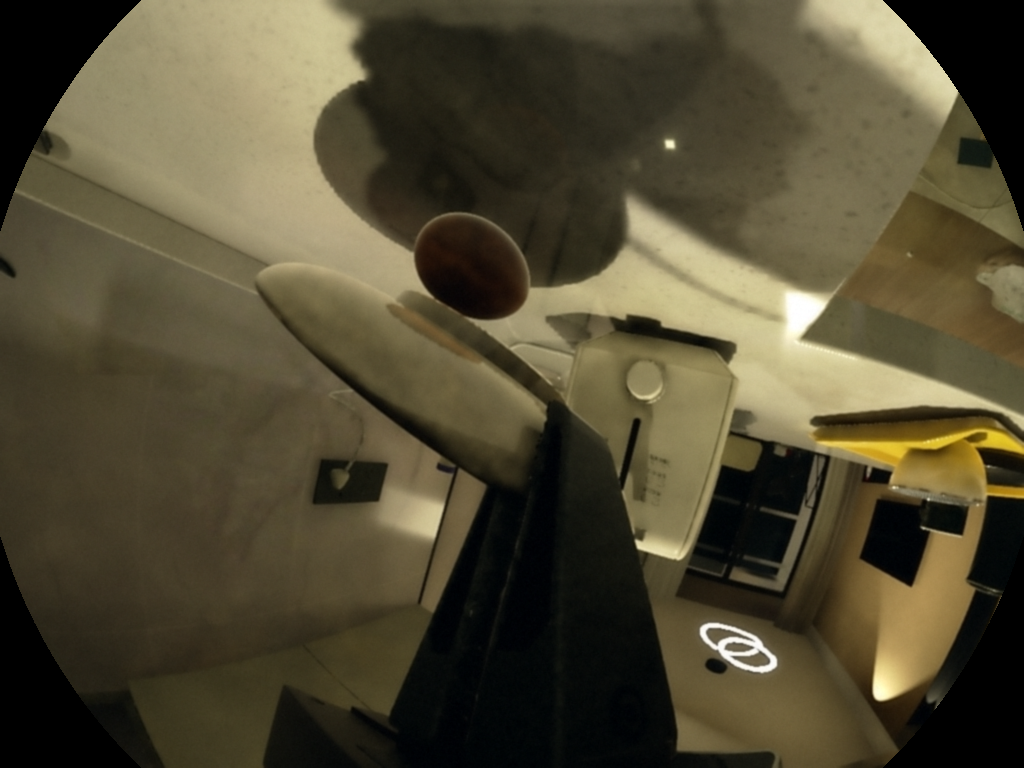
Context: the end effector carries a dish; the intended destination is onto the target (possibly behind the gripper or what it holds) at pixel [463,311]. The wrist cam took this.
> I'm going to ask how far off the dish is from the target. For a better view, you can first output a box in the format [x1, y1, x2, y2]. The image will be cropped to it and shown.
[280, 130, 640, 490]
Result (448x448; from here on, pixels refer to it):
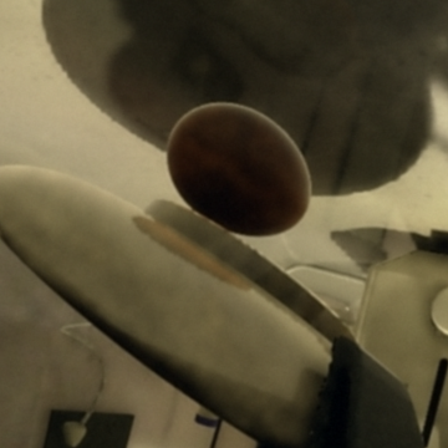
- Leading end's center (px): [256, 278]
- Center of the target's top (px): [228, 225]
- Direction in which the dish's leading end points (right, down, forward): [0.58, -0.81, 0.12]
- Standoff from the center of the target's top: 14.8 mm
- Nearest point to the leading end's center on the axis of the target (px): [215, 265]
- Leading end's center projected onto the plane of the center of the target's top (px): [269, 238]

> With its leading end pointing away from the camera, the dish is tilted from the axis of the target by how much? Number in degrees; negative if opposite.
0

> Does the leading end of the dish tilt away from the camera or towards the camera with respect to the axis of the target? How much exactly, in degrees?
0°

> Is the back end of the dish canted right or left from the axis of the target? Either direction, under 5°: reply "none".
Left

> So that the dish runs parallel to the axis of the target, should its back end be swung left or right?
Right
